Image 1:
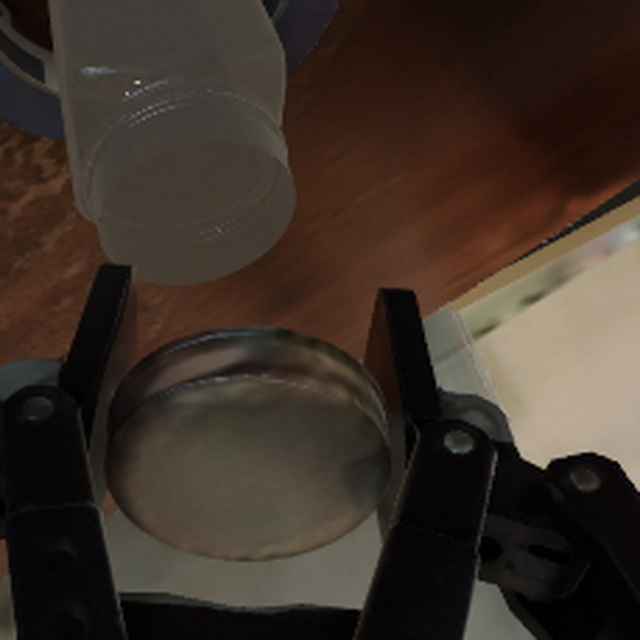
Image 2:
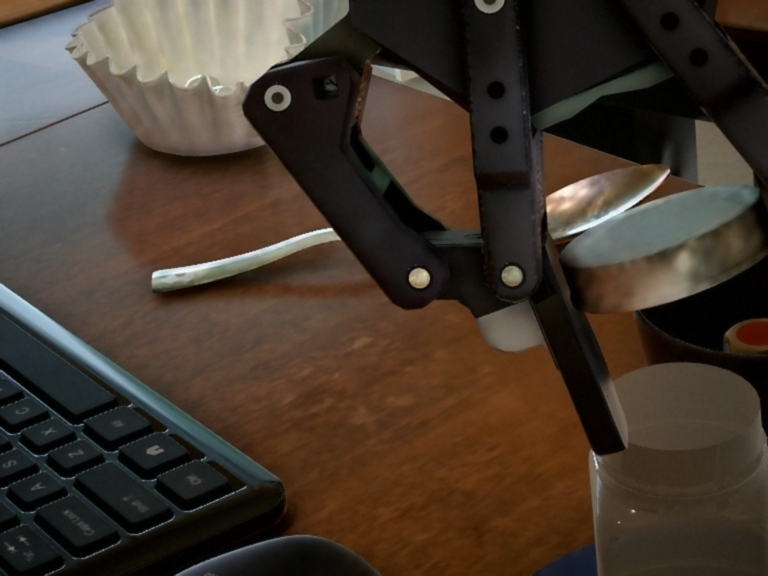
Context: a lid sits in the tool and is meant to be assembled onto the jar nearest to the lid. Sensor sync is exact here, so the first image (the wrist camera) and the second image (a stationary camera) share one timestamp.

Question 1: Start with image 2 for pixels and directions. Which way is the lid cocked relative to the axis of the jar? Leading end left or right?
Right

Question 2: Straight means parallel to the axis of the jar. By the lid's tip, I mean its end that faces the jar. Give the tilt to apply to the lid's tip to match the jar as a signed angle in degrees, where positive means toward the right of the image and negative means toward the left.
-15°

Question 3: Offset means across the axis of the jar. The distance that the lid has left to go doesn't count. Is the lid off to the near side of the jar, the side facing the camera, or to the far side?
near

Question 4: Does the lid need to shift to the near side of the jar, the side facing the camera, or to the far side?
far

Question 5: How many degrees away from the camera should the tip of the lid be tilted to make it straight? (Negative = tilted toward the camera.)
13°

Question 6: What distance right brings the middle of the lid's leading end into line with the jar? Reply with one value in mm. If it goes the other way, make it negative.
-0.8

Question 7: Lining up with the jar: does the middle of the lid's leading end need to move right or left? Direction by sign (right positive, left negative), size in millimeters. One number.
-0.8
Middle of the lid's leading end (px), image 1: (248, 431)
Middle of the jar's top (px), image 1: (198, 219)
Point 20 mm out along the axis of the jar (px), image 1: (222, 305)
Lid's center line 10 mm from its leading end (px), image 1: (247, 478)
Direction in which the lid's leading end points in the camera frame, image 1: [0.00, -0.63, 0.77]
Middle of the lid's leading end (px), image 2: (674, 269)
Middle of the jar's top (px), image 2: (677, 403)
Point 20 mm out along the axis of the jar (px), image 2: (673, 327)
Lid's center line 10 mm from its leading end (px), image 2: (659, 226)
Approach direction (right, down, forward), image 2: [0.13, 0.87, 0.48]
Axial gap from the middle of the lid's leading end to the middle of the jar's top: 39.3 mm
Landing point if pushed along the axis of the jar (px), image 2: (682, 425)
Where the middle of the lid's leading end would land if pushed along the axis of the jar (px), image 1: (198, 251)

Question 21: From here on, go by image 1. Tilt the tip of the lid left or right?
Left

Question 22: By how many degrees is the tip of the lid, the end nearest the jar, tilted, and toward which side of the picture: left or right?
11° to the right
